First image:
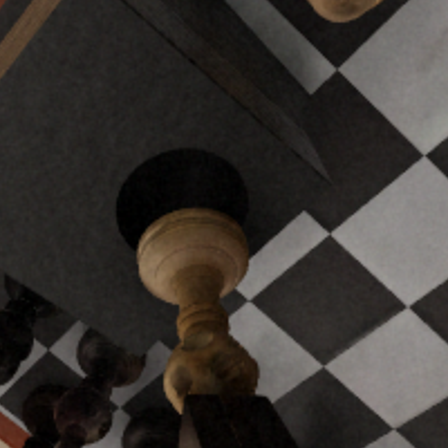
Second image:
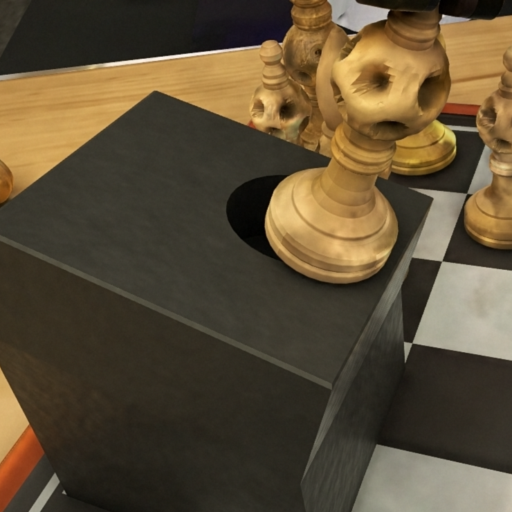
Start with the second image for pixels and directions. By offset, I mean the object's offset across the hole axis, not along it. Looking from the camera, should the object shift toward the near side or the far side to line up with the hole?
Far side

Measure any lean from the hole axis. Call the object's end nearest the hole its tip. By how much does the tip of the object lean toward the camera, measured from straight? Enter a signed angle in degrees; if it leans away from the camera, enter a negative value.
-8°

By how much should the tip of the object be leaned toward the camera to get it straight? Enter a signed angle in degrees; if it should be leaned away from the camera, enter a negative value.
8°

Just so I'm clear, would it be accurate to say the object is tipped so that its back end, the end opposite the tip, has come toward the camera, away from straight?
Yes

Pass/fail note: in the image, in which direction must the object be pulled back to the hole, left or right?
Left

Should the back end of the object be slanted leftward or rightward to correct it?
It should be slanted leftward.
